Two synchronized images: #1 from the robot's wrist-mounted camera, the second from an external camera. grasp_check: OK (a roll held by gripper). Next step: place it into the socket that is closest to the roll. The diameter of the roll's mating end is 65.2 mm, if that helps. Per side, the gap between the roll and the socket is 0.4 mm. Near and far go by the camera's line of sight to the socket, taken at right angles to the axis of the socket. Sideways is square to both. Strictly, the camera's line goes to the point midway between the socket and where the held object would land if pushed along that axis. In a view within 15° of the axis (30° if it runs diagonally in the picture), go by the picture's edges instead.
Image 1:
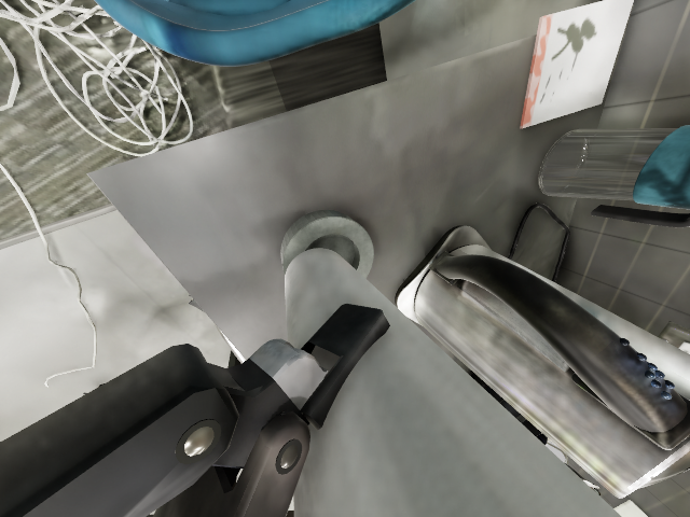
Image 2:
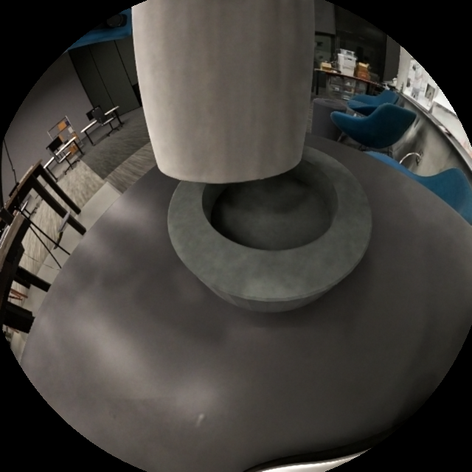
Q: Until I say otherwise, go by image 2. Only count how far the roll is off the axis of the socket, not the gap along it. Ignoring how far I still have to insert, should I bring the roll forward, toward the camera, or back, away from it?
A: I should bring it forward.
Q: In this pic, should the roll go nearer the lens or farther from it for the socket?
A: Nearer
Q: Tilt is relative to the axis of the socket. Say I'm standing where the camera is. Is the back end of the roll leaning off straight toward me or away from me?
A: Away
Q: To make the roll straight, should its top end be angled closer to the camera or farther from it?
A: It should be angled closer to the camera.
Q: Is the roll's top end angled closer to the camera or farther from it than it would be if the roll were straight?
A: It's angled farther from the camera.
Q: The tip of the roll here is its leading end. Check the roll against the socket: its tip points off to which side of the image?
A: Left
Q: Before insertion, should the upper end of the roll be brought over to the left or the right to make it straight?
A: left
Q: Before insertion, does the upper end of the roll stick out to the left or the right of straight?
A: right
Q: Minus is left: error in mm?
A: -16.8 mm
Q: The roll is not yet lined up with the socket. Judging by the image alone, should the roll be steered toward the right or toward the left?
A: Toward the right
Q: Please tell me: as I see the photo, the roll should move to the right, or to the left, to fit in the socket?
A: To the right
